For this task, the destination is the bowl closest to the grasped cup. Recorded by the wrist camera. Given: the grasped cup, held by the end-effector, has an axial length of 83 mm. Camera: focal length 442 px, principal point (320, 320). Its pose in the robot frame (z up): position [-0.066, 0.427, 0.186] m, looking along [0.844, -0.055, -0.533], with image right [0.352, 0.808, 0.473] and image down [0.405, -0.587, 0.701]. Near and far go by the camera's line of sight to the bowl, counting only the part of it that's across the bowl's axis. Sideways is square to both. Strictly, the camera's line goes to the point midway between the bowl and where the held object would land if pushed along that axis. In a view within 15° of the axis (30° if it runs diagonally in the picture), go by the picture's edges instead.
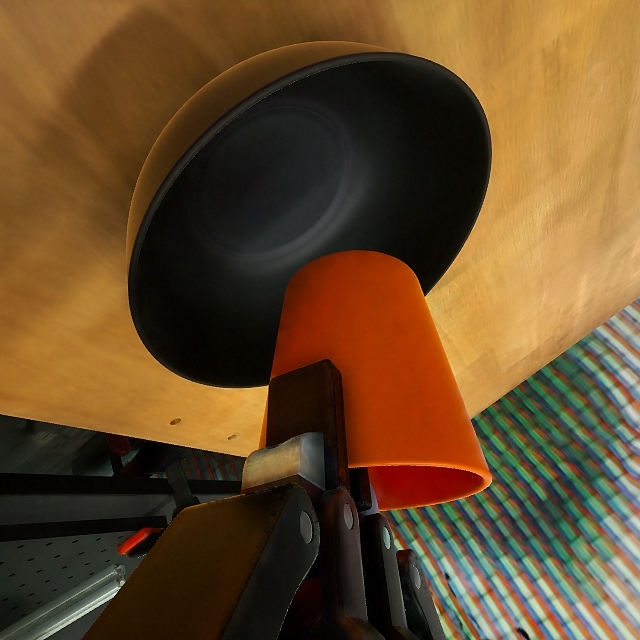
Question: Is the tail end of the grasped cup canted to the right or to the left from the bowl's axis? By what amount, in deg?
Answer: left, 26 degrees
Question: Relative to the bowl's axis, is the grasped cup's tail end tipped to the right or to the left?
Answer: left
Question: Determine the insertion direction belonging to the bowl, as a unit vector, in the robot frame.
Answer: [0.00, 0.00, -1.00]
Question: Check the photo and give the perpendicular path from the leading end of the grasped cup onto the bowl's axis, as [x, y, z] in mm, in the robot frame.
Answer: [-2.1, -0.1, 0.0]
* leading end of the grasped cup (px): (351, 289)
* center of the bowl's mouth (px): (333, 266)
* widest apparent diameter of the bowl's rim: 403 px
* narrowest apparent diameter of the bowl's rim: 259 px
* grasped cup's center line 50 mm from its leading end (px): (361, 398)
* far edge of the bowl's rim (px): (383, 332)
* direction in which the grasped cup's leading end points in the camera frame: [-0.04, -0.85, 0.53]
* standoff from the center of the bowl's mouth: 14.2 mm
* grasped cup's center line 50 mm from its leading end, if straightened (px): (420, 378)
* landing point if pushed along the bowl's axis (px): (334, 268)
